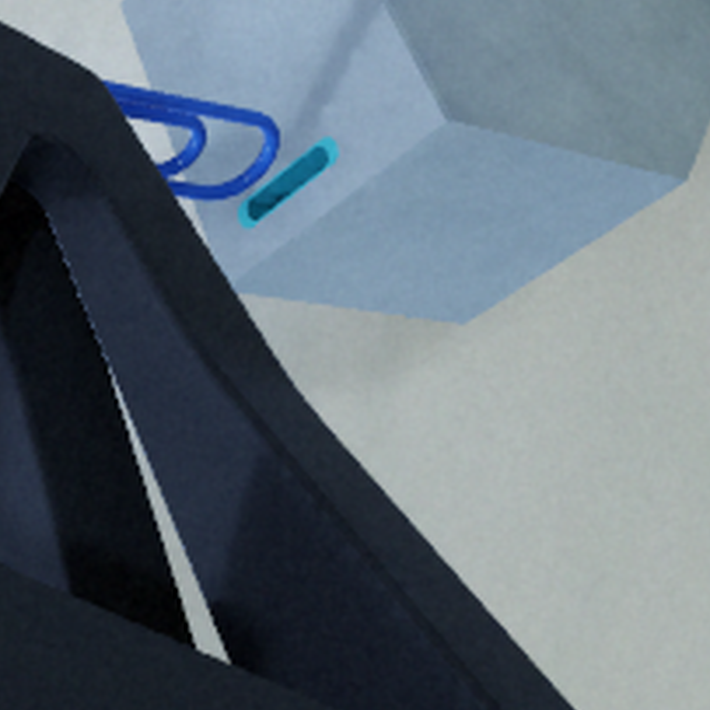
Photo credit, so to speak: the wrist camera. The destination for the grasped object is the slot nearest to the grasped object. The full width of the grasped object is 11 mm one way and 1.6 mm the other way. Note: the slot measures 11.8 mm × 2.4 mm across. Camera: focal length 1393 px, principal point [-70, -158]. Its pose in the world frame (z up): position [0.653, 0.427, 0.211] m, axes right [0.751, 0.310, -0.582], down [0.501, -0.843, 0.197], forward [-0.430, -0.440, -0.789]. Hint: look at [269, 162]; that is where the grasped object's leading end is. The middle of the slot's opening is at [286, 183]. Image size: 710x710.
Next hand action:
Turn the grasped object 17° clockwise, as seen from its rear end. Move the grasped object 2 mm down in the image and 1 mm closer to the camera. Then slide it straight in.

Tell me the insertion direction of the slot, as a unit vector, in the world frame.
[0.53, -0.19, -0.83]

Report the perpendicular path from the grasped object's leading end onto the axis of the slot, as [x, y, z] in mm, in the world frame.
[1.3, -0.9, 1.0]

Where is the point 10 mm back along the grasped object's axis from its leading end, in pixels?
[197, 150]

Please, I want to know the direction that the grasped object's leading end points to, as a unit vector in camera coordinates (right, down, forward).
[0.82, 0.24, 0.52]

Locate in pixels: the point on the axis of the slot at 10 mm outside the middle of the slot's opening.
[214, 169]

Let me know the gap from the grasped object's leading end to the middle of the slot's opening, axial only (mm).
2

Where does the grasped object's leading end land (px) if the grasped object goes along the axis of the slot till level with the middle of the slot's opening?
[283, 165]

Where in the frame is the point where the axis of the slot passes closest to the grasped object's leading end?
[272, 181]

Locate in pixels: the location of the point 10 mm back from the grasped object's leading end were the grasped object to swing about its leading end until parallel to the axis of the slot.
[196, 147]
